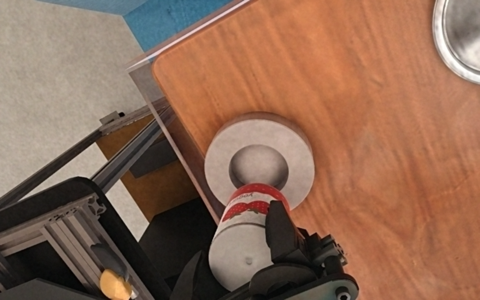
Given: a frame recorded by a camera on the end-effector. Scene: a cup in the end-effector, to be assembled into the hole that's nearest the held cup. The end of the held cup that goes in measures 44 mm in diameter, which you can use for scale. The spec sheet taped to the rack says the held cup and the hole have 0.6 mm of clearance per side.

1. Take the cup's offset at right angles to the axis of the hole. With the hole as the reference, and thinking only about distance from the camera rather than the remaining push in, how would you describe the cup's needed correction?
Closer to the camera
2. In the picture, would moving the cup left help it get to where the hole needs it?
Yes
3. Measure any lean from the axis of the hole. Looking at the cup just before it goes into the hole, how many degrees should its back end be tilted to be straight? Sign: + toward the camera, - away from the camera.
-7°
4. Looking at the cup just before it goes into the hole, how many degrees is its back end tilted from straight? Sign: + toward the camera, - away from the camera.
+7°
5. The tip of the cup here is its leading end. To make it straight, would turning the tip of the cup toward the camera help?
Yes
